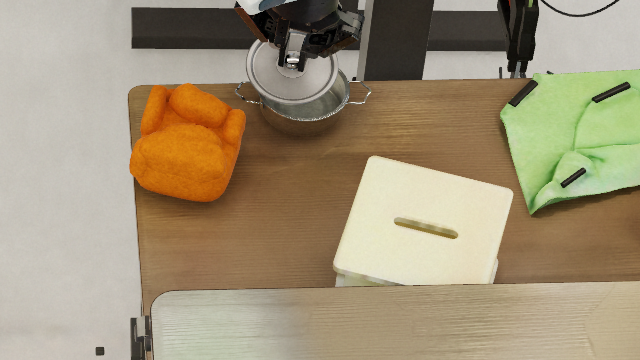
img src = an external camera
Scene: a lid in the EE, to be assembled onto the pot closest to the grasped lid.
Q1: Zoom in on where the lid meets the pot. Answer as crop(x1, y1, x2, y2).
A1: crop(180, 0, 400, 220)
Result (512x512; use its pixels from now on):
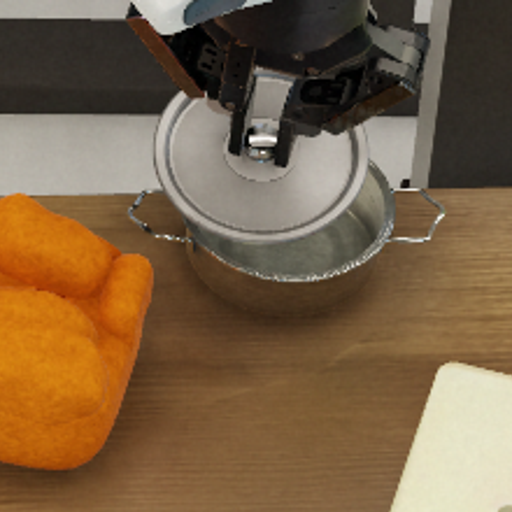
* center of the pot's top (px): (287, 202)
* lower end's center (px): (258, 159)
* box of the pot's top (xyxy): [179, 126, 396, 281]
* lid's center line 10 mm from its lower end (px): (259, 147)
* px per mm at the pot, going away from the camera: 1.5
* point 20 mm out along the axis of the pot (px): (291, 171)
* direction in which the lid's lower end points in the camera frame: [-0.05, 0.50, 0.87]
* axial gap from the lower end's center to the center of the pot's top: 16.2 mm
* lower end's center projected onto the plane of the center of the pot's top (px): (255, 184)

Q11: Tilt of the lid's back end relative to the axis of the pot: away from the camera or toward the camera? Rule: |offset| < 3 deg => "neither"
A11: toward

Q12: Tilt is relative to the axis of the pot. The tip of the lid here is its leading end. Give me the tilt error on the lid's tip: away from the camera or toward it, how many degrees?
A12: Away from the camera, 13°

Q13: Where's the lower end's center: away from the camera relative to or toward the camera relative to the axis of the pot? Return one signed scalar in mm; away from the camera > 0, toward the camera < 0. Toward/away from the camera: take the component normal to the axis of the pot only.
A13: 9.4

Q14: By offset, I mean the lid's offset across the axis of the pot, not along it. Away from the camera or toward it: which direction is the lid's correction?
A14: Toward the camera.

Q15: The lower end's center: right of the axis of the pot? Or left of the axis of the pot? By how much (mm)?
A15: 15.5 mm left
